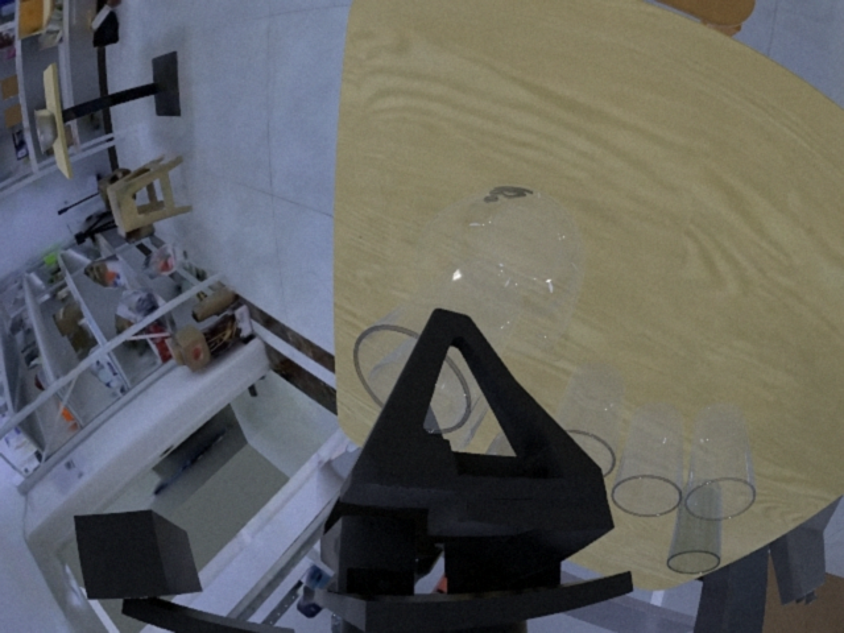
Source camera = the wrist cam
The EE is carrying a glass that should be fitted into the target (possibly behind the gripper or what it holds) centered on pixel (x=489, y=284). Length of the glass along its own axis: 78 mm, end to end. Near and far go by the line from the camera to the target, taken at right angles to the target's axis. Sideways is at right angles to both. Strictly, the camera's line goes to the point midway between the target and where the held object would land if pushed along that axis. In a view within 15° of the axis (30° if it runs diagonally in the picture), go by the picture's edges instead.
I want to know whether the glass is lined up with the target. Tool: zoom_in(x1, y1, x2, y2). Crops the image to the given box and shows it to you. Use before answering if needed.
zoom_in(310, 110, 640, 440)
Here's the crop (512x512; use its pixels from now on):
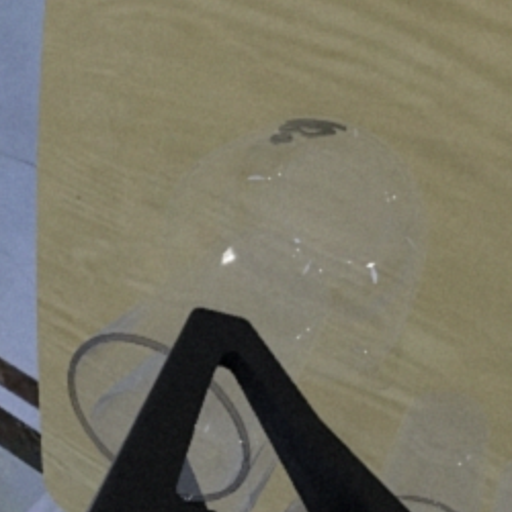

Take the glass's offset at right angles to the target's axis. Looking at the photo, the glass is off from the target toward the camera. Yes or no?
No

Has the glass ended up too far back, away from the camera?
Yes
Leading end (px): (268, 287)
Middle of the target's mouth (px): (279, 271)
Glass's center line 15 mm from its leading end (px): (251, 308)
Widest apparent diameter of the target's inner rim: 260 px
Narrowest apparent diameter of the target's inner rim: 214 px
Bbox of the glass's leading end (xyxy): [208, 226, 331, 344]
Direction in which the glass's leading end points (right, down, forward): [0.50, -0.50, 0.71]
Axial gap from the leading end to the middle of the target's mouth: 2.5 mm
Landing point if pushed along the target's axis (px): (270, 284)
